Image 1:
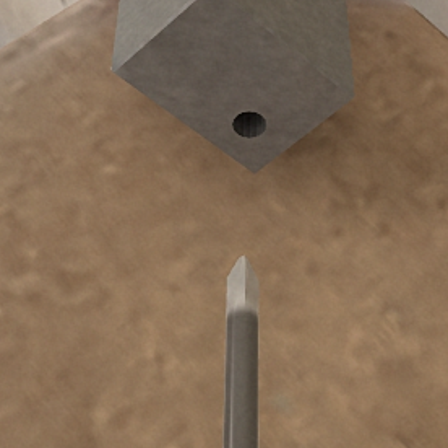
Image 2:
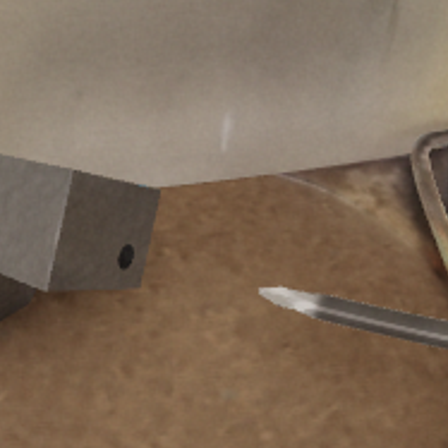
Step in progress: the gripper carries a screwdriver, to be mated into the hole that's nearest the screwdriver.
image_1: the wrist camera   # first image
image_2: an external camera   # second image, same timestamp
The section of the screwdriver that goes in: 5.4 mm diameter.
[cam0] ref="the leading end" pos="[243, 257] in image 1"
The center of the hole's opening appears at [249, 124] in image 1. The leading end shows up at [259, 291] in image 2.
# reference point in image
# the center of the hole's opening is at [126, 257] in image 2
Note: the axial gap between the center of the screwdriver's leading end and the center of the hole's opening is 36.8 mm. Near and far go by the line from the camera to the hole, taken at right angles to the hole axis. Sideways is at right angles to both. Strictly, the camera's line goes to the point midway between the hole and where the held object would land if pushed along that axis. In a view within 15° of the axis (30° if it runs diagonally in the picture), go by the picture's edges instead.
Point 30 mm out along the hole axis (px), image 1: [249, 236]
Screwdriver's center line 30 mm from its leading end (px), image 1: [240, 401]
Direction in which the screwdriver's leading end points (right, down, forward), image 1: [-0.01, -0.71, 0.71]
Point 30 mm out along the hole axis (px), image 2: [234, 286]
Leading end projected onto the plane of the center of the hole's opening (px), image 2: [122, 254]
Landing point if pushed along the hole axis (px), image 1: [244, 117]
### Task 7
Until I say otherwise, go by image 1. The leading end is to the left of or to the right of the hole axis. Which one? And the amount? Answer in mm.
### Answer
Left, 1 mm
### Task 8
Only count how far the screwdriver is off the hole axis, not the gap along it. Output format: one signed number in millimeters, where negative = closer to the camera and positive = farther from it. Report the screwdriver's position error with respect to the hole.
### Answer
-2
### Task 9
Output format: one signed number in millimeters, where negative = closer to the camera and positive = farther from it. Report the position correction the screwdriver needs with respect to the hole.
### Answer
2
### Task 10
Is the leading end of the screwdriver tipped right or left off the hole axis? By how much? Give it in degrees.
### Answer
0°
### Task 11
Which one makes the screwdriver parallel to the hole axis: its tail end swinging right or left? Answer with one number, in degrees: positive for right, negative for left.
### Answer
0
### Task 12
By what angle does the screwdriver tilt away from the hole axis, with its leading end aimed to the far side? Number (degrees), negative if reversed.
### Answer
-2
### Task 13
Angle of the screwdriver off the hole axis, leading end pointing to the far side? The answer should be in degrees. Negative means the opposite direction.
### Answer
-2
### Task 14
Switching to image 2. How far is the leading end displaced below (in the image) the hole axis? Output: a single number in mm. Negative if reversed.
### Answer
0
